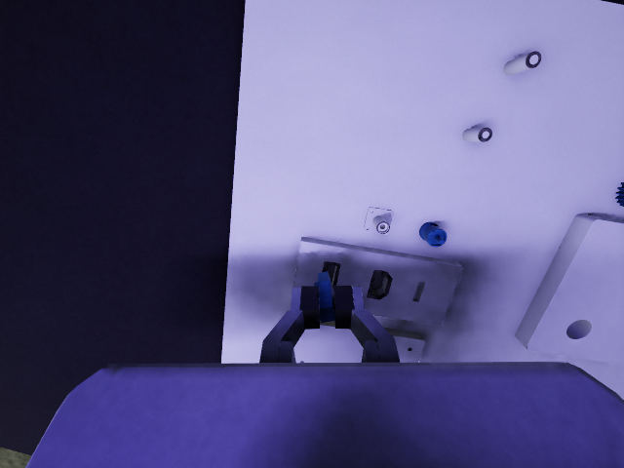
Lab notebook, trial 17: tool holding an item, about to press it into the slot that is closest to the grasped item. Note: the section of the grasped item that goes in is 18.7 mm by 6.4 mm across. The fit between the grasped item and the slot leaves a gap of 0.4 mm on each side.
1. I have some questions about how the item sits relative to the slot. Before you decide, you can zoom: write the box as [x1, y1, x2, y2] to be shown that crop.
[230, 220, 360, 350]
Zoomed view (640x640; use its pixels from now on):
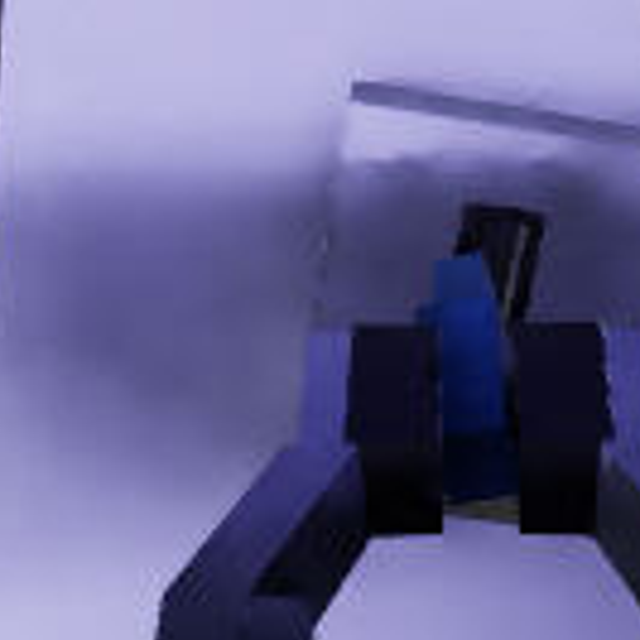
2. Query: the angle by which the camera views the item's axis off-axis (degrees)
37°
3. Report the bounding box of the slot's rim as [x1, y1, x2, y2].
[453, 217, 529, 343]
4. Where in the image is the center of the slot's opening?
[490, 281]
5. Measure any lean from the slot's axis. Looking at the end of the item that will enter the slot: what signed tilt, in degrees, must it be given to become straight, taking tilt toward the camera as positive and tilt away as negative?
-7°
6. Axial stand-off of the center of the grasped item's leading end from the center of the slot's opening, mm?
24 mm
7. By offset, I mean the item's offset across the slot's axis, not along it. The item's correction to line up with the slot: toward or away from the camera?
Away
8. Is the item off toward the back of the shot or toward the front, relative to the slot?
Toward the front
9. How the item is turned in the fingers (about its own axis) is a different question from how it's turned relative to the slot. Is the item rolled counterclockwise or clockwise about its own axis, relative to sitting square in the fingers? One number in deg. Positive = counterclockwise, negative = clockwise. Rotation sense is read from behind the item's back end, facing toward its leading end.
+13
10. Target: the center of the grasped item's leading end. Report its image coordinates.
[475, 315]
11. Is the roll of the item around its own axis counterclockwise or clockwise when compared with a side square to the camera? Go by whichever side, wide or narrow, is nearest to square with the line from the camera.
counterclockwise
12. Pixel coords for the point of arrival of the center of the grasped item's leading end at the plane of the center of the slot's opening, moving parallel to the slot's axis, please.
[470, 231]
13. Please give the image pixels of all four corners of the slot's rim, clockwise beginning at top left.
[477, 217], [529, 225], [503, 343], [453, 335]
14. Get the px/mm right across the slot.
6.9
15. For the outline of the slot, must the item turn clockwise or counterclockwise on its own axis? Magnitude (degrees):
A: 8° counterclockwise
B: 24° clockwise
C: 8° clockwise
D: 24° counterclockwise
B
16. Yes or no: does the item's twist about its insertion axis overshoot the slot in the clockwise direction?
No
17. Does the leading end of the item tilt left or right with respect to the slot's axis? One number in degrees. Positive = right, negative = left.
+1
